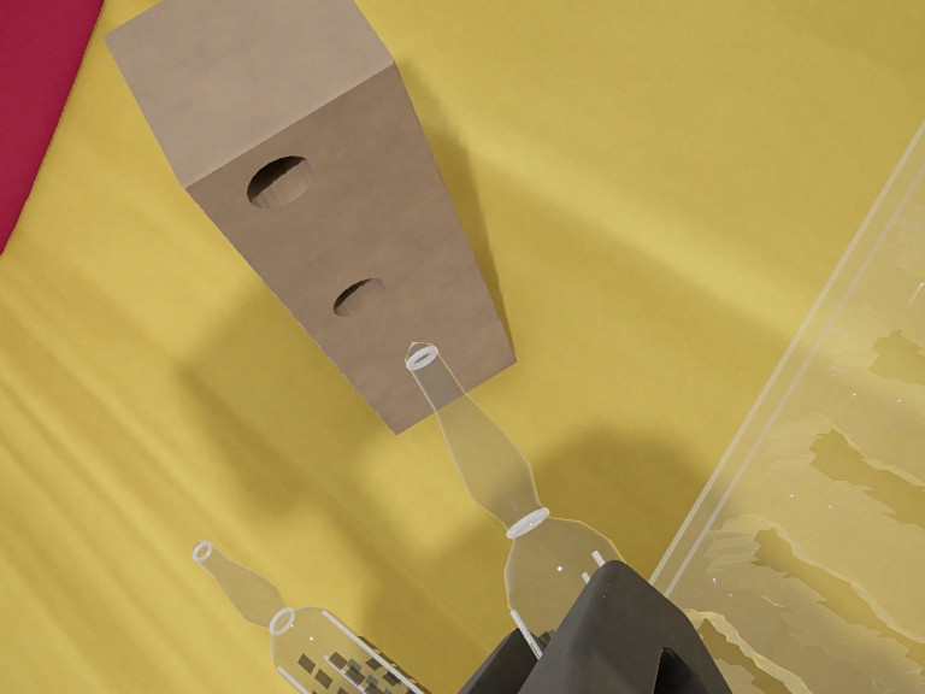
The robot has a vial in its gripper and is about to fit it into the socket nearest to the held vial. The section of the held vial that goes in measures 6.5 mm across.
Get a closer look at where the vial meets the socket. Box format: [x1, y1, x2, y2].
[220, 210, 570, 560]
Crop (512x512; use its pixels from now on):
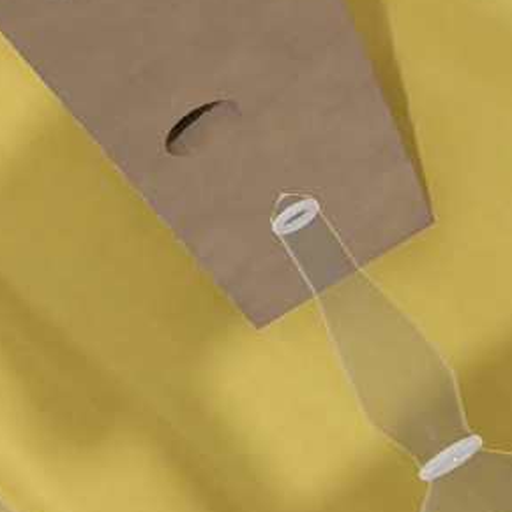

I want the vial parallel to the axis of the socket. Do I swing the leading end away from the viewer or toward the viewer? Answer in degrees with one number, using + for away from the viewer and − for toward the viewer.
4

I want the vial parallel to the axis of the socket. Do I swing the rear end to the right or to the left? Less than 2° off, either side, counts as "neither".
neither

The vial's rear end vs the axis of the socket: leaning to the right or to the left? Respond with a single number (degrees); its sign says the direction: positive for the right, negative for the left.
1

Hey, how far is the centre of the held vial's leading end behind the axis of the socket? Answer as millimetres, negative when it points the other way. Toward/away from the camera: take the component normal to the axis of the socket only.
2

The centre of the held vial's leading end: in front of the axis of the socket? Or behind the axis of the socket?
behind

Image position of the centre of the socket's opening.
[204, 128]

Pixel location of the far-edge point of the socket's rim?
[215, 146]

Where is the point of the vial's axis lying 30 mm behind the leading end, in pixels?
[439, 440]

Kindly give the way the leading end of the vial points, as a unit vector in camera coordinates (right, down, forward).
[-0.52, -0.78, 0.34]

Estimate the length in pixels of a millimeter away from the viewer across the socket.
4.8

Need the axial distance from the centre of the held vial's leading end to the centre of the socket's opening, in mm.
10 mm

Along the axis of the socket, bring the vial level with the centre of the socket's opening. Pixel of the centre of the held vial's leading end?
[237, 122]
